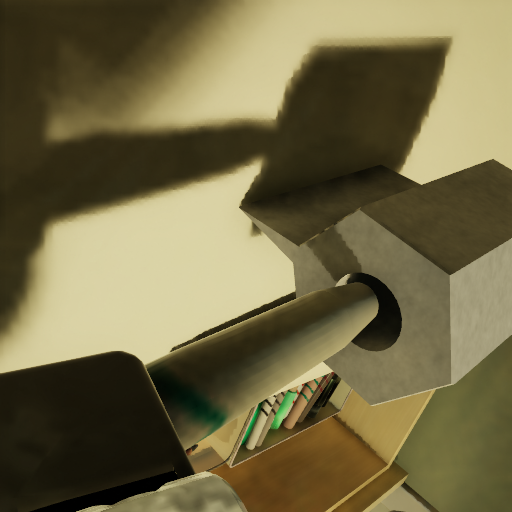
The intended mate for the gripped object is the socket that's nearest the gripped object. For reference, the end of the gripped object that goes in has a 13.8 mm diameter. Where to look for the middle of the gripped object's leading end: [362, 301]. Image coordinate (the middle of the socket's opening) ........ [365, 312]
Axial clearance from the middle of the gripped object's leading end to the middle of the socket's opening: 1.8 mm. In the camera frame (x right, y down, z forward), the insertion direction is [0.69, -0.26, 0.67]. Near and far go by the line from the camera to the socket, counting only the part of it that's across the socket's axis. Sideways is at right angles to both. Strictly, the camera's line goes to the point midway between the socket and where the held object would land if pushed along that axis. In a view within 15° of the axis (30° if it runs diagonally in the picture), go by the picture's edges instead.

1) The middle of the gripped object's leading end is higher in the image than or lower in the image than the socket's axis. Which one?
higher
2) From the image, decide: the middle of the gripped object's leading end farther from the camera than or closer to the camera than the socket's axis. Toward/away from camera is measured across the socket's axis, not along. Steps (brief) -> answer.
Leading end at [362, 301], socket at [365, 312]
Gap along the axis ≈ 1.8 mm
Pushed straight in, it lands at [367, 298]
Its miss has a component of 8.6 px closer to the camera
Scale that way ≈ 3.62 px/mm
Offset = 8.6 / 3.62 = 2.4 mm
Answer: closer
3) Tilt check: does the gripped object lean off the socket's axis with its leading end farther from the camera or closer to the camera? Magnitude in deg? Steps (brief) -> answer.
If it were straight, the gripped object would be seen about 41° from end-on
It's seen about 41° from end-on
Its rear end leans 41 - 41 = 0°
Answer: 0°
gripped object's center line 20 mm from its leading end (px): [299, 335]
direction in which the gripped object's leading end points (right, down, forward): [0.70, -0.26, 0.66]
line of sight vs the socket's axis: 41°
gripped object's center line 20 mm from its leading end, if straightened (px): [300, 335]
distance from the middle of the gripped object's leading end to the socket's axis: 3.3 mm
